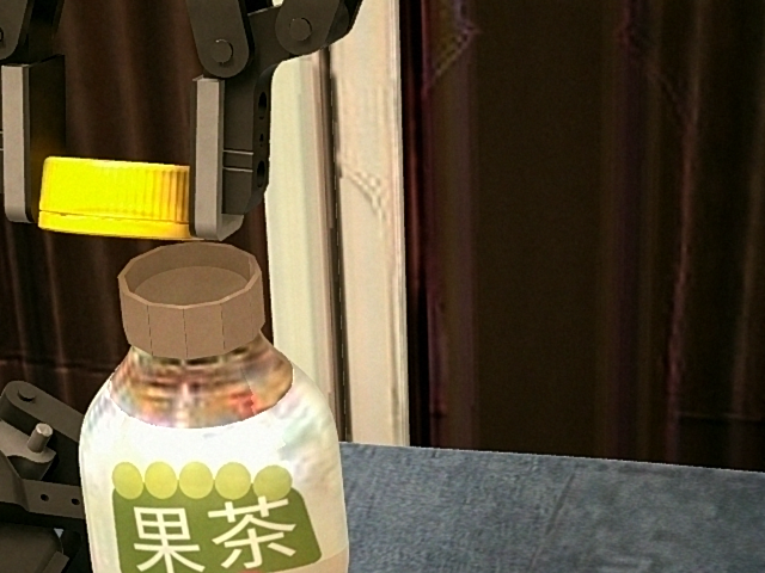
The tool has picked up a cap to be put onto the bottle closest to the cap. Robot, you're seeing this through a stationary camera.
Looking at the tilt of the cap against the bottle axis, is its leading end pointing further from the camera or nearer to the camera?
Nearer
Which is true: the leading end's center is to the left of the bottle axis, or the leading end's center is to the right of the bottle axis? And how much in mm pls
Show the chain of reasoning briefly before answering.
Leading end at (122, 233), bottle at (189, 274)
Gap along the axis ≈ 9.7 mm
Pushed straight on, it lands at (126, 270)
Its miss has a component of 62.6 px to the left
Scale that way ≈ 4.26 px/mm
Offset = 62.6 / 4.26 = 14.7 mm
So: 14.7 mm left
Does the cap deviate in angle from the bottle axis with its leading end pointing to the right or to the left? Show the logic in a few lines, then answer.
Leading end at (122, 233)
10 mm back along its center line: (125, 191)
If it were straight, that would be at (118, 195)
The difference has a component of 6.9 px to the right
At about 4.31 px/mm, that's 6.9 / 4.31 = 1.6 mm
Its top leans asin(1.6 / 10) = 9° that way, so its leading end points to the left
So: Left
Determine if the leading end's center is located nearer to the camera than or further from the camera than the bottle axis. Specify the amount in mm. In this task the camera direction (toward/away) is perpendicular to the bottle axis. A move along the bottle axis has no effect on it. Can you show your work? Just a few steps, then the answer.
Leading end at (122, 233), bottle at (189, 274)
Gap along the axis ≈ 9.7 mm
Pushed straight on, it lands at (126, 270)
Its miss has a component of 9.7 px further from the camera
Scale that way ≈ 1.96 px/mm
Offset = 9.7 / 1.96 = 4.9 mm
So: 4.9 mm further
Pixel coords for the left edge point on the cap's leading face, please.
(38, 227)
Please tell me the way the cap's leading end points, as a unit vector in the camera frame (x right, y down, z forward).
[-0.07, 1.00, 0.06]
